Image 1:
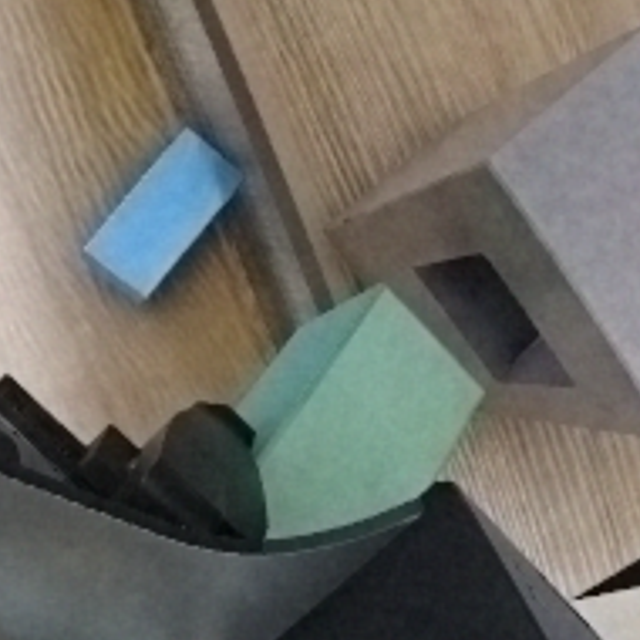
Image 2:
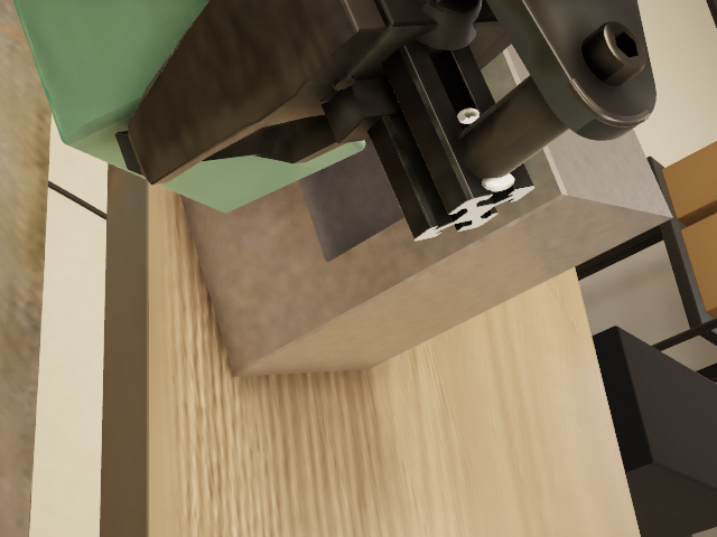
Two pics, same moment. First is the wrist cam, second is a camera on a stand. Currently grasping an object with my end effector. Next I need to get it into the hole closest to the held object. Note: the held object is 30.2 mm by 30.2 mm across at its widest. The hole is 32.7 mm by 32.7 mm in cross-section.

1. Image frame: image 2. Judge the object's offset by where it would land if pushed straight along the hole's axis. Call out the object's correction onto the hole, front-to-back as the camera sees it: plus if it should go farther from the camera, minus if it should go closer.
-8 mm

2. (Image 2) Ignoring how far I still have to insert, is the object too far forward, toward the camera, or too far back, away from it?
It's too far back.

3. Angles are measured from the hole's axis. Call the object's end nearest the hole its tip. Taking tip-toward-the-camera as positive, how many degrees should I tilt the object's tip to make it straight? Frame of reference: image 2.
22 degrees

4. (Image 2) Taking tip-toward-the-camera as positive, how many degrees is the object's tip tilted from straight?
-22 degrees

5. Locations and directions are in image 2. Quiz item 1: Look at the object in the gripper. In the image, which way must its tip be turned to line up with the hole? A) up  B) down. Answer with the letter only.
A

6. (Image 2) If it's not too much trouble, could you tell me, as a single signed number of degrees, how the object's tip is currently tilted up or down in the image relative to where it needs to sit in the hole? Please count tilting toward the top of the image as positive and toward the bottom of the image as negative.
-9°

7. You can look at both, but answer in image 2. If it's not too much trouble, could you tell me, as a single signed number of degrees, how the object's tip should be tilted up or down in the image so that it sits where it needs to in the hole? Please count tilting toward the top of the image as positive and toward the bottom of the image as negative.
+9°

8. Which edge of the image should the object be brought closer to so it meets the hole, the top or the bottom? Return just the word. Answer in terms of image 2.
bottom
